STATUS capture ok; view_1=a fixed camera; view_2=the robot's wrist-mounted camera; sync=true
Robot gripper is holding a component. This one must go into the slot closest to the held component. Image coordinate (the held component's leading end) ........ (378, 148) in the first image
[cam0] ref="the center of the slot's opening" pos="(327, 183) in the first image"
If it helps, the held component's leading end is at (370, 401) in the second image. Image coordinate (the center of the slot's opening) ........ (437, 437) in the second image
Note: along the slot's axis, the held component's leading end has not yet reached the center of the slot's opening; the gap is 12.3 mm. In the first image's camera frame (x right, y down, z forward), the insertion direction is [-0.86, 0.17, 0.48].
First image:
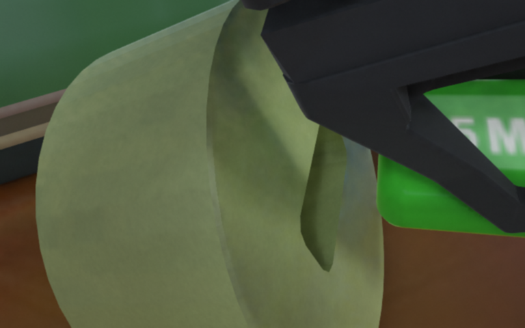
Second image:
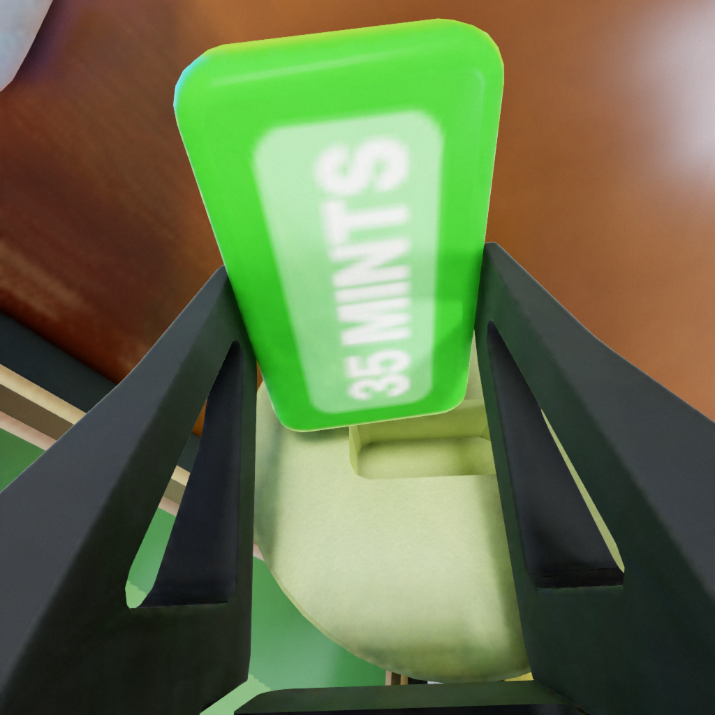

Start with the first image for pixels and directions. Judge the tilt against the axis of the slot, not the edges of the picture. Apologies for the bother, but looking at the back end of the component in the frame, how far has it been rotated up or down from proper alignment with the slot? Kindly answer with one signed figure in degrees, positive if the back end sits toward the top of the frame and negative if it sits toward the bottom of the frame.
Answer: -13°
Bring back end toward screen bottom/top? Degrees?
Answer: Toward screen top, 13°
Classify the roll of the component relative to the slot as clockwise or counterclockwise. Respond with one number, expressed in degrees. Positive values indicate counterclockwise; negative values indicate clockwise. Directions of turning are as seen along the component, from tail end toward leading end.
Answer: 6
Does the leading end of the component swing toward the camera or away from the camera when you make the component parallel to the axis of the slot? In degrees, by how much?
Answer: 14 degrees away
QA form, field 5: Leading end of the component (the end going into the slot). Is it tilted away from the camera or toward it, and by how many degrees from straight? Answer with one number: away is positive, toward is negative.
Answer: -14°
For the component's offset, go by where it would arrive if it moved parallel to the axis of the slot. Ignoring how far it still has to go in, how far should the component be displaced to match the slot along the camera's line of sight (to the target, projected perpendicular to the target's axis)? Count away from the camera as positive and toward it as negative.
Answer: -18.3 mm
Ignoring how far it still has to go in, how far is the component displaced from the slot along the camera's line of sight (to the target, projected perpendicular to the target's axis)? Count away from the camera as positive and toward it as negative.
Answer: +18.3 mm
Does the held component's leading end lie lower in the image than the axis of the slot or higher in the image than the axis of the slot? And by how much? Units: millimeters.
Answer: 7.8 mm higher
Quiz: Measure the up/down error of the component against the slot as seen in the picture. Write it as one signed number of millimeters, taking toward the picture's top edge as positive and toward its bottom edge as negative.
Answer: +7.8 mm
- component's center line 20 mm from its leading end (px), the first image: (446, 151)
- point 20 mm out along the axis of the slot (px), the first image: (395, 172)
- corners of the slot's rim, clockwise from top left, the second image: (348, 405), (519, 397), (536, 472), (349, 480)
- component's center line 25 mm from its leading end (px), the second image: (362, 329)
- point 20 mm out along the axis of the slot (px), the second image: (445, 411)
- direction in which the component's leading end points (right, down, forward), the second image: [0.09, 0.74, 0.67]
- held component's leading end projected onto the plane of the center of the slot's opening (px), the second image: (371, 417)
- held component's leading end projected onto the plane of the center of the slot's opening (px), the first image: (342, 155)
